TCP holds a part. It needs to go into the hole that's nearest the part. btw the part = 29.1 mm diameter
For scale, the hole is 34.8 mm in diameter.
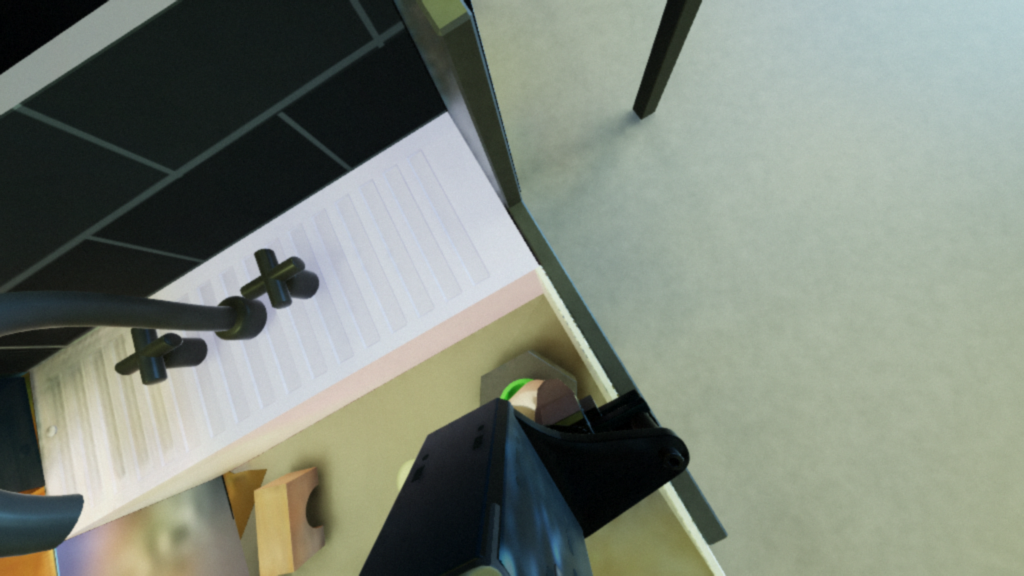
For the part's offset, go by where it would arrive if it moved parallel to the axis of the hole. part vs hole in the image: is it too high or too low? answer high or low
high
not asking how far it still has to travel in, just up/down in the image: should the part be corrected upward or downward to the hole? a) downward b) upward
a
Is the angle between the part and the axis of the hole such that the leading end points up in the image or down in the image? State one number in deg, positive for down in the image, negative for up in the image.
+1
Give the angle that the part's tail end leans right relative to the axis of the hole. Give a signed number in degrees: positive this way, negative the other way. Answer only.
-1
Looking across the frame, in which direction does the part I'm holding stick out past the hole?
To the right.
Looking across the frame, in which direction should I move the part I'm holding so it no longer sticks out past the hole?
To the left.
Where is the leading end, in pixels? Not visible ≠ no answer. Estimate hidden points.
[538, 401]
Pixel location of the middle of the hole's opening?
[526, 408]
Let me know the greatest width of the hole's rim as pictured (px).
52 px
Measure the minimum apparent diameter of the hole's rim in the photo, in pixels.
48 px
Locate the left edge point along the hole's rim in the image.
[502, 407]
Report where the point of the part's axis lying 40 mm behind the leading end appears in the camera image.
[532, 414]
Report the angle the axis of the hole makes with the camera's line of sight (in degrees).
14°
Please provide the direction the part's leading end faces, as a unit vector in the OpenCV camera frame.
[0.18, 0.18, 0.97]
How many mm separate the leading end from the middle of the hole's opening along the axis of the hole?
Hard to tell from nearly end-on: probably 0 to 10 mm. A look from the side would help.
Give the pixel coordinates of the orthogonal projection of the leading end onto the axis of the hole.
[526, 409]
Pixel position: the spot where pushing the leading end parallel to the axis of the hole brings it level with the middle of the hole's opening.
[538, 400]
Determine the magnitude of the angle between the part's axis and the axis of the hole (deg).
2°
